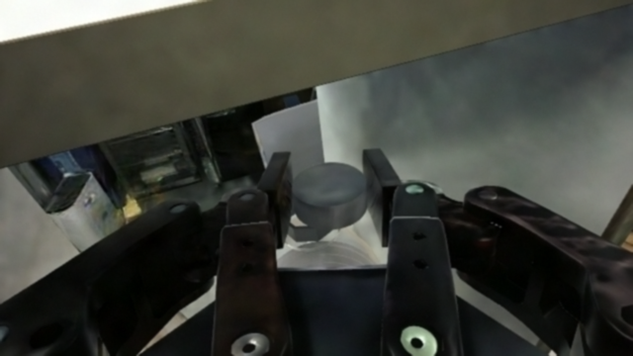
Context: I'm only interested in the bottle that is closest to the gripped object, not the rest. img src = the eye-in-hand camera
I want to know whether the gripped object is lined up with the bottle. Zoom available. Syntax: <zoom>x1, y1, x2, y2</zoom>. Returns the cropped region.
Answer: <zoom>220, 120, 420, 320</zoom>
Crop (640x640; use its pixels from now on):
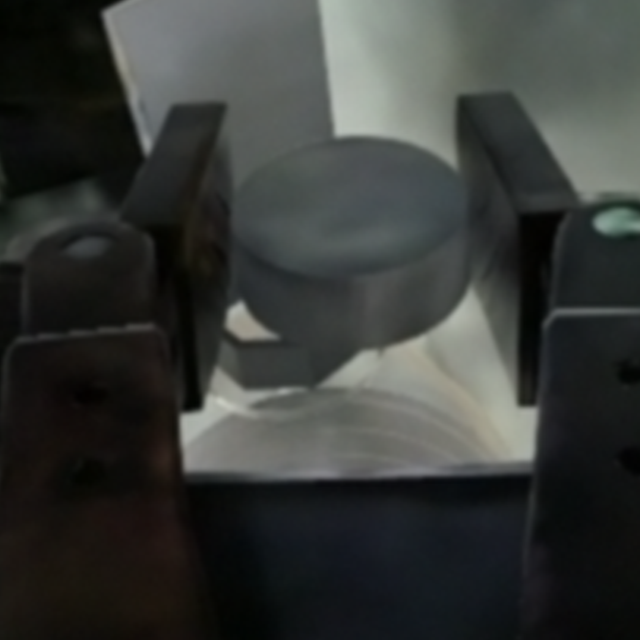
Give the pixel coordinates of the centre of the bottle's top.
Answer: (277, 283)
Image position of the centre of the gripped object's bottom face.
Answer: (354, 274)
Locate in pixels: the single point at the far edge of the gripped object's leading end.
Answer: (340, 207)
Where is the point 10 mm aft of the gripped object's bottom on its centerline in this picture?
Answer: (348, 206)
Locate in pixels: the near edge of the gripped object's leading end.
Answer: (370, 352)
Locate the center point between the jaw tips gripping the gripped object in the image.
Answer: (347, 168)
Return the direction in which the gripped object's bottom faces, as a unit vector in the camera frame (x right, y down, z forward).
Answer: [0.09, 0.82, 0.57]
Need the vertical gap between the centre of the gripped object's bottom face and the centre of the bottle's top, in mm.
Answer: 4
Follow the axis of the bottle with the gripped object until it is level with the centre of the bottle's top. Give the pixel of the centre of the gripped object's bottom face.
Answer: (356, 294)
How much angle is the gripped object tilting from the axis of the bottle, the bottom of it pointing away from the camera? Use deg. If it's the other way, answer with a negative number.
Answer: -6
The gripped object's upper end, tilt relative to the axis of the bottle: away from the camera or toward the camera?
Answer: away
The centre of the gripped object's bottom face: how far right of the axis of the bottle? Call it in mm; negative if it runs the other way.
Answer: 9
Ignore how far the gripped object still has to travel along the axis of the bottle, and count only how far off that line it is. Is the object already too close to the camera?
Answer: Yes
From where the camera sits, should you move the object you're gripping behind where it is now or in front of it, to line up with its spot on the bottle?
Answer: Behind
